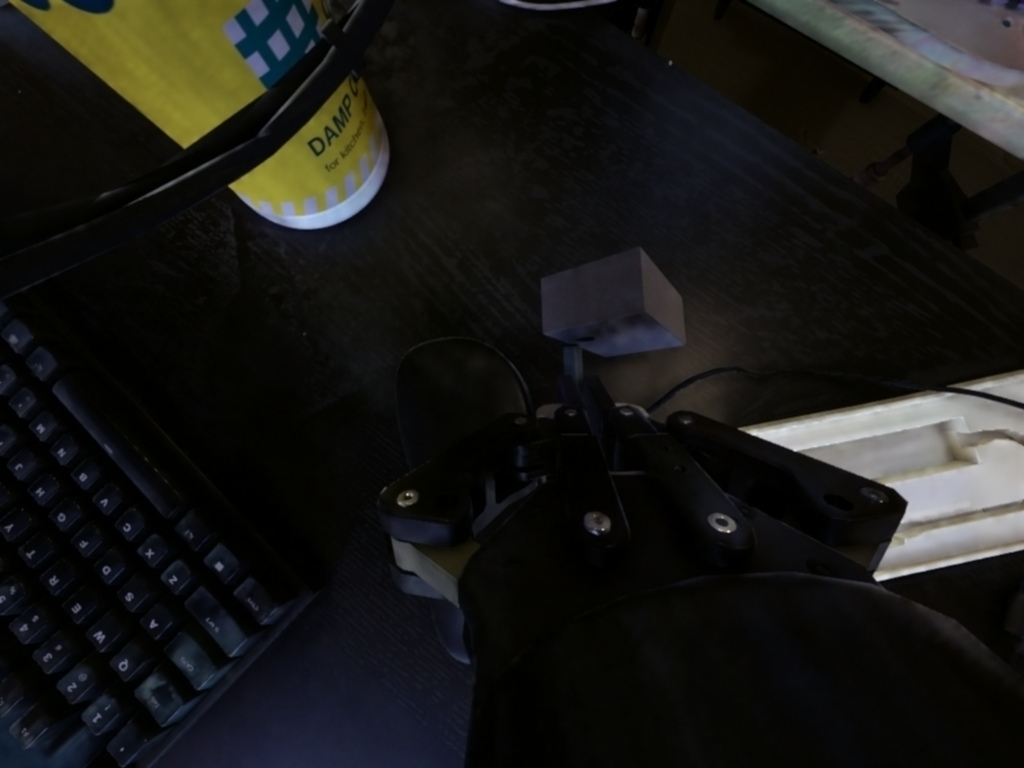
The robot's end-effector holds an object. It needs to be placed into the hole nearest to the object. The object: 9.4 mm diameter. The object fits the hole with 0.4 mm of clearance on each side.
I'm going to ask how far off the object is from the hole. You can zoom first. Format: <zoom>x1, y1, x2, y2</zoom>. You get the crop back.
<zoom>510, 300, 610, 400</zoom>
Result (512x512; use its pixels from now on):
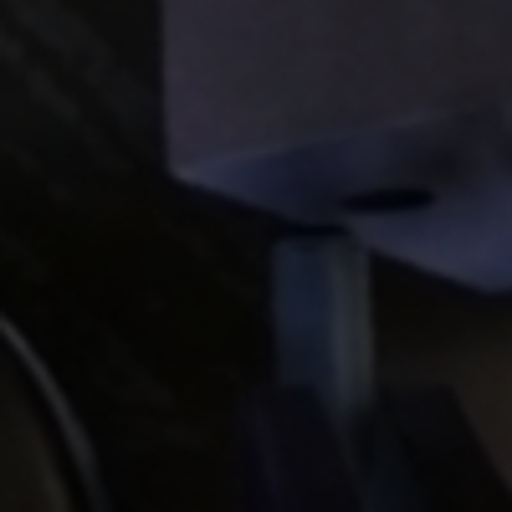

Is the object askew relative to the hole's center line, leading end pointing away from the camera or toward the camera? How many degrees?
Toward, 1°

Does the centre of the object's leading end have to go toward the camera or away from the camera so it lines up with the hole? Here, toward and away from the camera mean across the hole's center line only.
Away

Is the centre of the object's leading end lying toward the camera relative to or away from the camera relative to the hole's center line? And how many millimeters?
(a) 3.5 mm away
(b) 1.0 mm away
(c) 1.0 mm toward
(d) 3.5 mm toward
d

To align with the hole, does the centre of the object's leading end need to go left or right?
Right

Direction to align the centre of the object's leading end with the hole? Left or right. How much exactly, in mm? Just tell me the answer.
Right, 6.9 mm
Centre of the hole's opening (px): (386, 201)
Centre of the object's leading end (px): (317, 227)
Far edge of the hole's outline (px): (386, 213)
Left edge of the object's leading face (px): (274, 230)
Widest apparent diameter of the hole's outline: 103 px
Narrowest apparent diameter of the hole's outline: 24 px
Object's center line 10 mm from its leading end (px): (323, 327)
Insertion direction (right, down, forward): [-0.02, -0.99, 0.13]
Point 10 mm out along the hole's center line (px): (391, 299)
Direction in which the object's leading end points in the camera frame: [-0.03, -0.99, 0.11]

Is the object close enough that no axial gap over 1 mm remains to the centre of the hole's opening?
No
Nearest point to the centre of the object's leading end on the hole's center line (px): (388, 230)
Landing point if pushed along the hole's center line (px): (316, 197)
